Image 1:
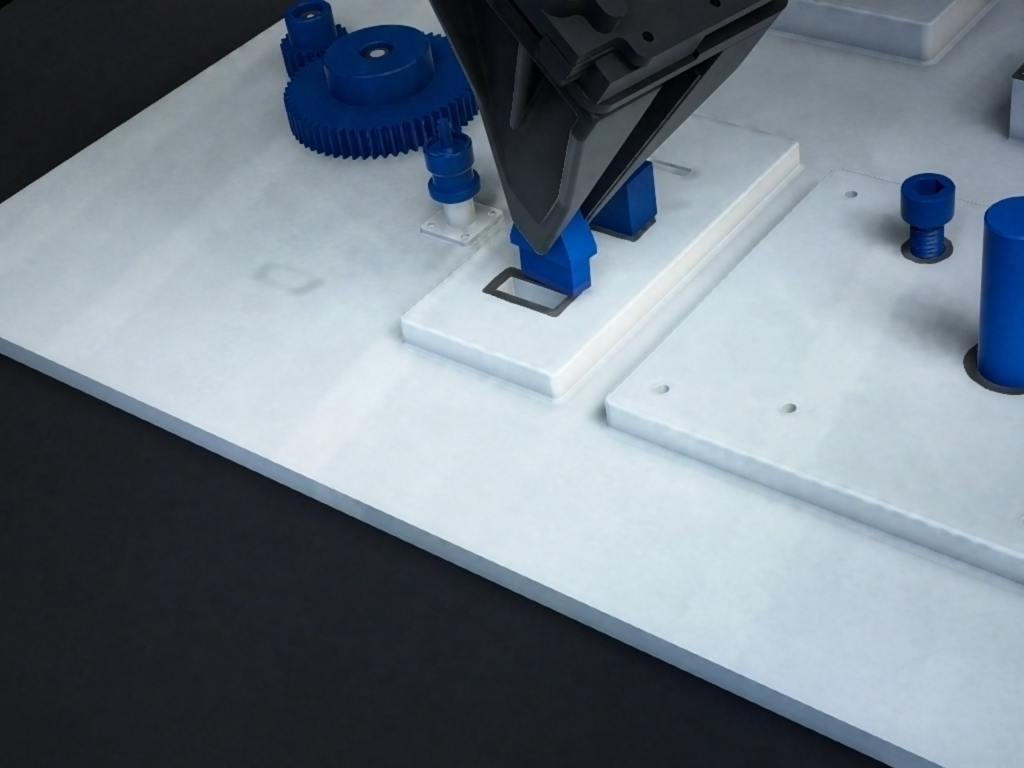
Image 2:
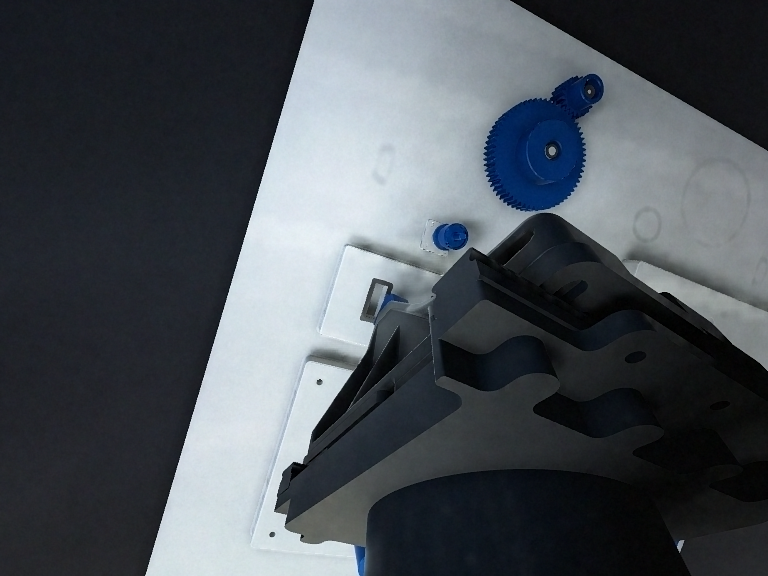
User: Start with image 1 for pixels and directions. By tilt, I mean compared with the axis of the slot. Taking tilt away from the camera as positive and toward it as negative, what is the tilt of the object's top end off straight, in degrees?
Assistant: +3°
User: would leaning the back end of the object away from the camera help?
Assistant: no
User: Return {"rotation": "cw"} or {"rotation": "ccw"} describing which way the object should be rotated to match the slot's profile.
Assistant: {"rotation": "ccw"}
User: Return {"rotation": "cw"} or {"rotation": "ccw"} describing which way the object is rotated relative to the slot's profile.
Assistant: {"rotation": "cw"}
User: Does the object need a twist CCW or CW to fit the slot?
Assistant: It needs a 7° twist CCW.
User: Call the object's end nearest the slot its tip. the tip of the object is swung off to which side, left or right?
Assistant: left
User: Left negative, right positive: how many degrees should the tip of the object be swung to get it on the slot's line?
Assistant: 3°
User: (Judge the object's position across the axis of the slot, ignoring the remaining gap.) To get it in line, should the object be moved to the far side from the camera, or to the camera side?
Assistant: To the camera side, 1.9 mm.
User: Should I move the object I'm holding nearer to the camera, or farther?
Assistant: I should move it nearer.
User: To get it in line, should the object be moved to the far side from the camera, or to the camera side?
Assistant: To the camera side, 1.9 mm.
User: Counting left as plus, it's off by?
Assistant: -6.7 mm
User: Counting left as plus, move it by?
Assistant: 6.7 mm
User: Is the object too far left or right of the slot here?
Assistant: right
